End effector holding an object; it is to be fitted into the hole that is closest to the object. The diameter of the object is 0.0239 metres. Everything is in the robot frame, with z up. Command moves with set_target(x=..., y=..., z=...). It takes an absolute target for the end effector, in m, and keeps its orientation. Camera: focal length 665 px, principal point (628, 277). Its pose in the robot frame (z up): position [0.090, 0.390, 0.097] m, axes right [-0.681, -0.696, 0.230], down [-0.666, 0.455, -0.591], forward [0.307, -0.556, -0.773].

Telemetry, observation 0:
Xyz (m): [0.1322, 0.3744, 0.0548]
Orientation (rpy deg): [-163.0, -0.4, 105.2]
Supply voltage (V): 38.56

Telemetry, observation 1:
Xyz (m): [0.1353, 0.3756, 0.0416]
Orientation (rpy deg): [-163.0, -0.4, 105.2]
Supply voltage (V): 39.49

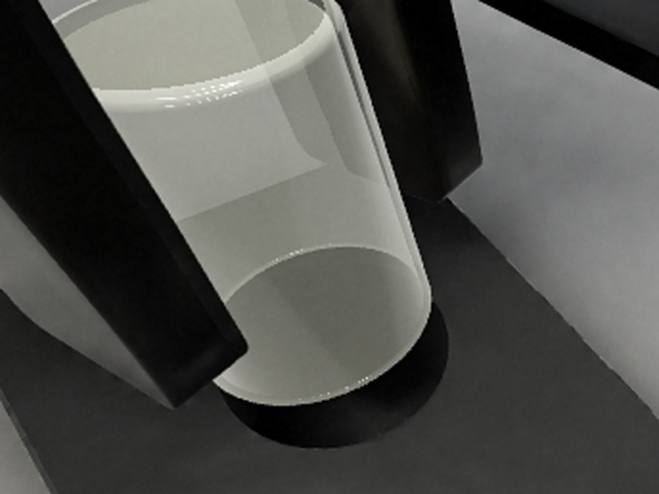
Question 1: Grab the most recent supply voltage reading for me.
39.49 V

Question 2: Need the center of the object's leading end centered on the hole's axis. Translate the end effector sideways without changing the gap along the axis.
set_target(x=0.1335, y=0.3751, z=0.0416)
